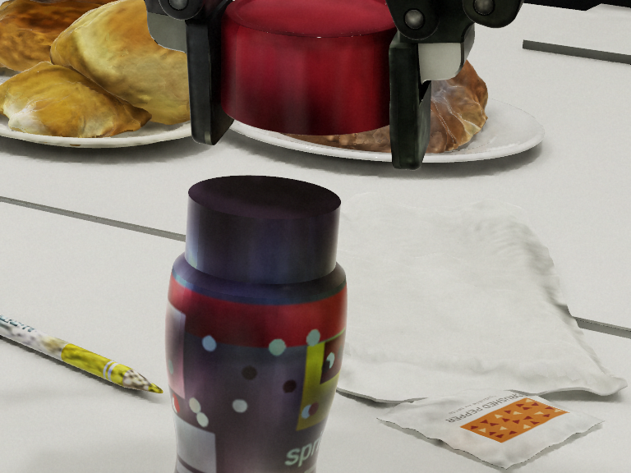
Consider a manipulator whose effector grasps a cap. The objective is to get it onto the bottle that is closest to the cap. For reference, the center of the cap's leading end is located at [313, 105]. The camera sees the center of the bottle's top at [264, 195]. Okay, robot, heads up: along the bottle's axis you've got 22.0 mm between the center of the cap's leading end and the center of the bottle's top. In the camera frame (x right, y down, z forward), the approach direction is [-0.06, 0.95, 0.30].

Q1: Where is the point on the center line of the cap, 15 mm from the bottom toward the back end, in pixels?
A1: [315, 53]

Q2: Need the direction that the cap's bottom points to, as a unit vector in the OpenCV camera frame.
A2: [-0.03, 0.92, 0.40]

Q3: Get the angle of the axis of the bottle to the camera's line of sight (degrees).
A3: 74

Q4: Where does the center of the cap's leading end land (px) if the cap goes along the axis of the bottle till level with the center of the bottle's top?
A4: [309, 181]

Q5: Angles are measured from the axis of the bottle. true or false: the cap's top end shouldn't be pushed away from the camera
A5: false

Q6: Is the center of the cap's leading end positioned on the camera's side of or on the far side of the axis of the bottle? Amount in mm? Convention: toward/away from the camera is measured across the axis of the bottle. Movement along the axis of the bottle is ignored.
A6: 17.3 mm to the far side

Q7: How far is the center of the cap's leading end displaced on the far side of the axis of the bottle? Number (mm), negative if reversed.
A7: 17.3

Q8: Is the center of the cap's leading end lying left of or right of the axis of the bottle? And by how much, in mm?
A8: 12.1 mm right

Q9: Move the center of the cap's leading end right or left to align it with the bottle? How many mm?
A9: 12.1 mm left

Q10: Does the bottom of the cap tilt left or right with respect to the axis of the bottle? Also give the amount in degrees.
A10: 2 deg right
